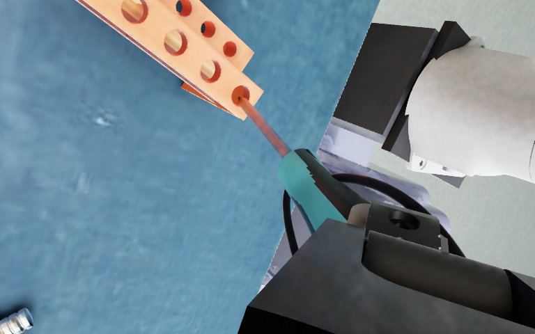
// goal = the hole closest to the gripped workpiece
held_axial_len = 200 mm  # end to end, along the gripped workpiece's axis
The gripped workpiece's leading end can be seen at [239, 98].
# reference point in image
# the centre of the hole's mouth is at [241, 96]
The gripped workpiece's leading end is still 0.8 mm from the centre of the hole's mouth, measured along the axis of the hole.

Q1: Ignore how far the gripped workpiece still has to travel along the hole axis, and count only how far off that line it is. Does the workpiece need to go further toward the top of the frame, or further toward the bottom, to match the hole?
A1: Further toward the top
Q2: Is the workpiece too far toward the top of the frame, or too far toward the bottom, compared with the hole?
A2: Too far toward the bottom
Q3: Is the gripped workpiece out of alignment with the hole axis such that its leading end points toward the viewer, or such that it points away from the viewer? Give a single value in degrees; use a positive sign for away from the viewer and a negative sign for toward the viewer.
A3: 11
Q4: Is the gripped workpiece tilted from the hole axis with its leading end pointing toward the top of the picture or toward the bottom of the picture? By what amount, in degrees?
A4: up, 10°
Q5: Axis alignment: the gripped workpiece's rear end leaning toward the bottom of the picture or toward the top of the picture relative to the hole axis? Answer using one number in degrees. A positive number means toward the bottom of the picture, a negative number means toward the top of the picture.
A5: 10
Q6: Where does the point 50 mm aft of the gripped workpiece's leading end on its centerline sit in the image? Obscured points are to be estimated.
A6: [265, 128]
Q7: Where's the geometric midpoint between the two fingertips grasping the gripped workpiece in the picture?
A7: [376, 289]
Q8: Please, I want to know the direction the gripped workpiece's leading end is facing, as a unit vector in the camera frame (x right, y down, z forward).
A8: [-0.31, -0.45, 0.84]
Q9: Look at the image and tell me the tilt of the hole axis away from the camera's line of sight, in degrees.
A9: 32°
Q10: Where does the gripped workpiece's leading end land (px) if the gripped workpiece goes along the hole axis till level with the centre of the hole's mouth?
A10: [238, 97]
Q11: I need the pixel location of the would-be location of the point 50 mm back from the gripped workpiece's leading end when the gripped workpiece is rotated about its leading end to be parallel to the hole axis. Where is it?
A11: [288, 119]
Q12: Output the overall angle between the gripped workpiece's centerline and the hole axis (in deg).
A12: 15°
